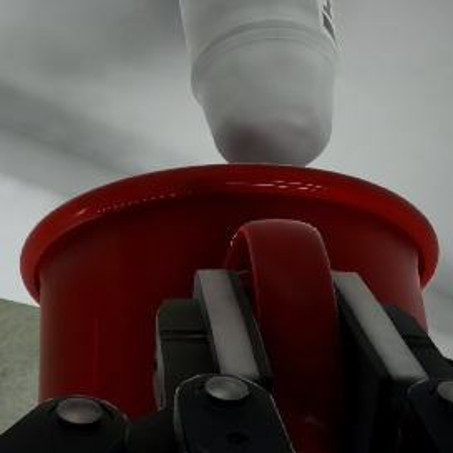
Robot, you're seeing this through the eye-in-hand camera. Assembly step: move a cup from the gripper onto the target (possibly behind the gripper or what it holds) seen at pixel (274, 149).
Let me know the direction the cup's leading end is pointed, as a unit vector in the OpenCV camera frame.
[0.04, -0.86, 0.51]

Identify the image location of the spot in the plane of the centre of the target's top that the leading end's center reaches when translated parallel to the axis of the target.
(213, 153)

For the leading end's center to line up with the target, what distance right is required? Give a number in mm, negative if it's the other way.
14.7

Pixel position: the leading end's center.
(220, 258)

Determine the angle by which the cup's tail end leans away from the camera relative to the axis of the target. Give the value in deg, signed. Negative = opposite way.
7

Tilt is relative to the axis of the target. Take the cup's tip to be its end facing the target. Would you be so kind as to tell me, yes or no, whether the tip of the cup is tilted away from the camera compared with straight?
No
